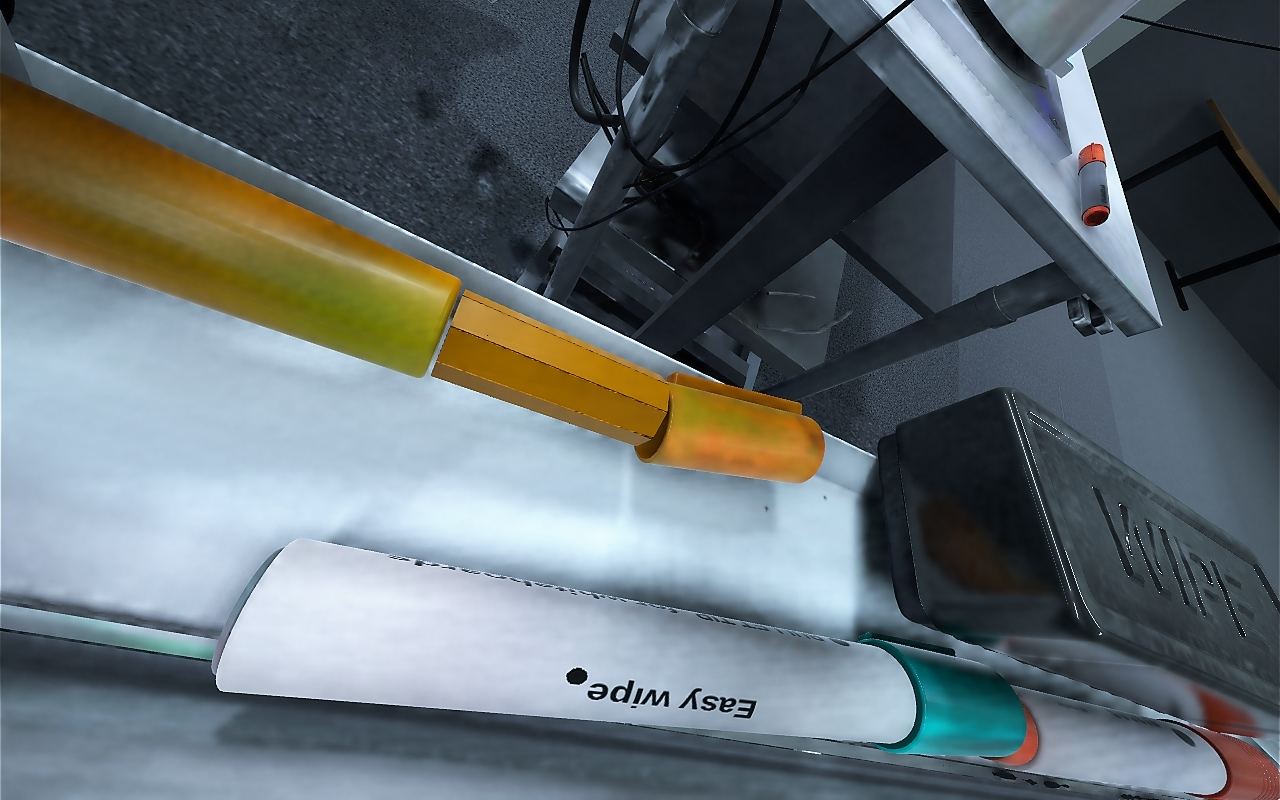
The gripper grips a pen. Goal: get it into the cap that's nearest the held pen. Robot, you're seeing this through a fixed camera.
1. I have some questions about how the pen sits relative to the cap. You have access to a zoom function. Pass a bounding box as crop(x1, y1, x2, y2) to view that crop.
crop(380, 200, 740, 560)
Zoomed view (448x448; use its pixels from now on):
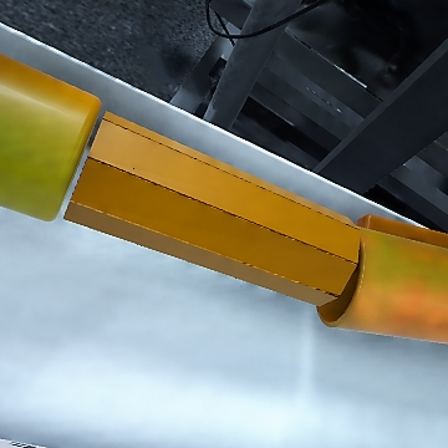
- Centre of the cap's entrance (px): [336, 275]
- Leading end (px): [333, 261]
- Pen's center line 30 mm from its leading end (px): [130, 182]
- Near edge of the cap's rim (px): [357, 280]
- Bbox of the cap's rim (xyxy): [316, 229, 359, 321]
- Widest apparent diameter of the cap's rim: 94 px
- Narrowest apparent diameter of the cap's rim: 40 px
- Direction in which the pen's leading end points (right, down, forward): [0.84, 0.33, 0.43]
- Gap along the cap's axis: 3 mm
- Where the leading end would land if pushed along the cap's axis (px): [349, 265]
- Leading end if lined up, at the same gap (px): [321, 272]
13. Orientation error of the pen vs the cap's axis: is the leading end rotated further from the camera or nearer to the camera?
Further
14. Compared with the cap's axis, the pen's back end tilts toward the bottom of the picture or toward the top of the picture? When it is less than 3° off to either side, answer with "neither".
Up
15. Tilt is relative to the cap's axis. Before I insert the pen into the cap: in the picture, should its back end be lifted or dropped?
Dropped
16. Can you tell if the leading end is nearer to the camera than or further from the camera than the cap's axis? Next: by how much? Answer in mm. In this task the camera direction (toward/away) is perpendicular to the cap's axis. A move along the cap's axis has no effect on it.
Nearer, 4 mm
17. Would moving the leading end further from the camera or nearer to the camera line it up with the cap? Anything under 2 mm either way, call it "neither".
Further
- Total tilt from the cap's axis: 9°
